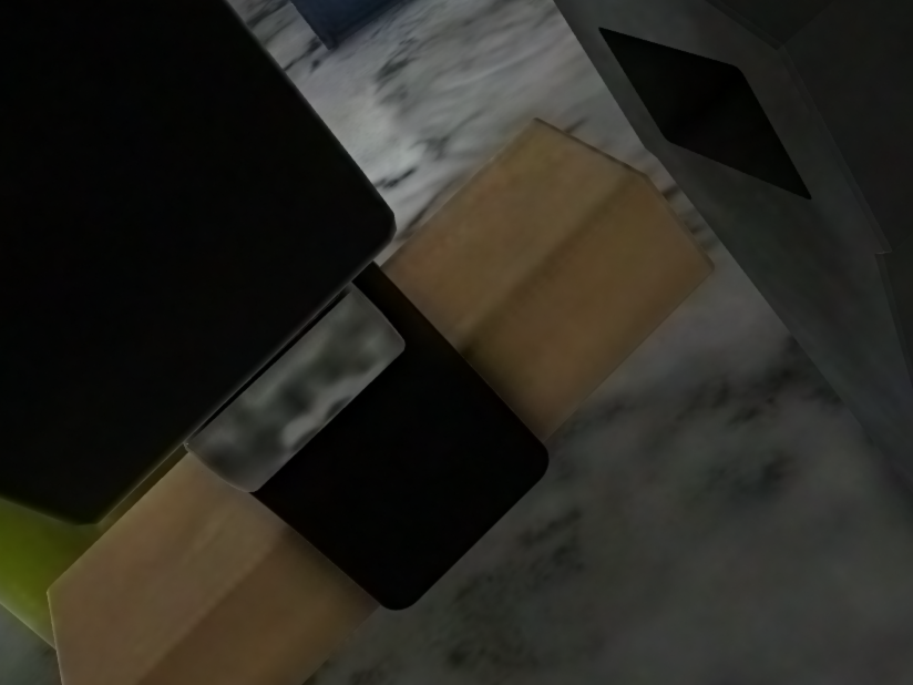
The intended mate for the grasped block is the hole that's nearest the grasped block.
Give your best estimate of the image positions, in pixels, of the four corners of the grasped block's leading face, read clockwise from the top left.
(534, 113), (647, 172), (720, 269), (602, 198)
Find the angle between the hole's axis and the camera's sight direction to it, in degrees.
70.7 degrees
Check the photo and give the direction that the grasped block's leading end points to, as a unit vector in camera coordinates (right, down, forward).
[0.72, -0.69, 0.10]
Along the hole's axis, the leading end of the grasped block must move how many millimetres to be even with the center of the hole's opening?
11 mm
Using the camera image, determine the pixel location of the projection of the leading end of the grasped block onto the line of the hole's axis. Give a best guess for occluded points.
(622, 174)
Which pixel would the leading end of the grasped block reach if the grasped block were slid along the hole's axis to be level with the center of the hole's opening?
(696, 122)
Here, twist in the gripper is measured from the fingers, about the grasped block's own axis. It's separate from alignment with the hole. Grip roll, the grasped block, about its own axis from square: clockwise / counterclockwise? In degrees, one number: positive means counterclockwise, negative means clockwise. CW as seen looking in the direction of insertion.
1.4
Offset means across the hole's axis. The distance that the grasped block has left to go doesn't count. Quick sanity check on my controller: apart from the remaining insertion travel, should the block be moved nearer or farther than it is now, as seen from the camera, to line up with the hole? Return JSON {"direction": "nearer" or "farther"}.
{"direction": "nearer"}
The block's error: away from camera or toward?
Away from the camera.
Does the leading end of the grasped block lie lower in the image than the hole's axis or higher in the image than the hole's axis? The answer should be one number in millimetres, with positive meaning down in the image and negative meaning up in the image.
1
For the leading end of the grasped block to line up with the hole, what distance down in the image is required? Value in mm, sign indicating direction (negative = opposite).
-1
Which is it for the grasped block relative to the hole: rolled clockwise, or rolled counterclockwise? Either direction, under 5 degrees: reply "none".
none
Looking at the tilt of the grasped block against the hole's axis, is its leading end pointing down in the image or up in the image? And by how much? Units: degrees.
Up, 3.4 degrees
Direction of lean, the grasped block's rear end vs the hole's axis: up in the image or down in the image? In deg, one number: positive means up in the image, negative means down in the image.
-3.4
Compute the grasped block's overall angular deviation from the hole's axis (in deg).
4.8 degrees
